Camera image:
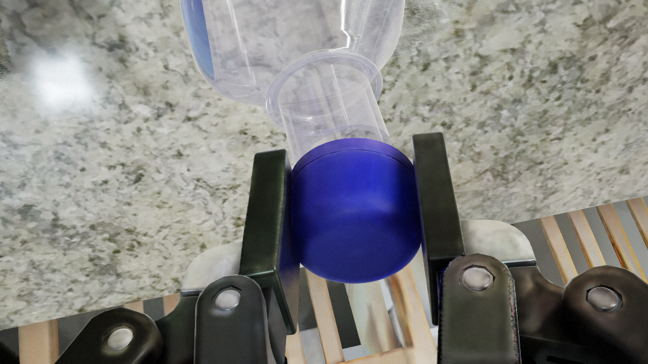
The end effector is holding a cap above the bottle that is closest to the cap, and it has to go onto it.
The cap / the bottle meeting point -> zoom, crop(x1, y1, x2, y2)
crop(230, 80, 460, 310)
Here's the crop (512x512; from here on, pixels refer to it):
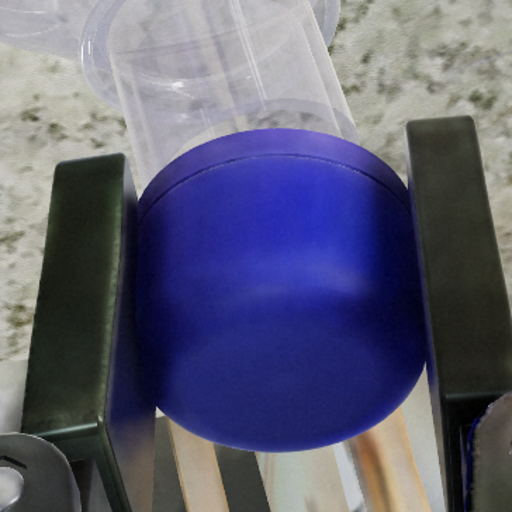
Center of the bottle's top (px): (253, 172)
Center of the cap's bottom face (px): (273, 232)
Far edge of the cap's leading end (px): (296, 322)
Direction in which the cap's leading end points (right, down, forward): [-0.01, -0.72, 0.70]
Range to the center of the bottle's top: 15.8 cm
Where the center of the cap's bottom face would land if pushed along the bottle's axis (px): (250, 159)
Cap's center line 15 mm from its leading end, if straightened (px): (310, 351)
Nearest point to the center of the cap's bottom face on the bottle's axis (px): (275, 245)
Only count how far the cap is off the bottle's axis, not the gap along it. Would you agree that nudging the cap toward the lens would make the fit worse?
Yes
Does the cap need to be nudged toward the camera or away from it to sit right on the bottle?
Away from it
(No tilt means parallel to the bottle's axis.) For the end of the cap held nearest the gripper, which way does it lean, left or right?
left
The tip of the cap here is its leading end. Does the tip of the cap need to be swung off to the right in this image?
No.
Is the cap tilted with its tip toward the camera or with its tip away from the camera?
It's tilted 13° with its tip away from the camera.
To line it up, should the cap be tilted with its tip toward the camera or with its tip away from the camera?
Tilt it 13° with its tip toward the camera.
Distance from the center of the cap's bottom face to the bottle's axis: 3 mm
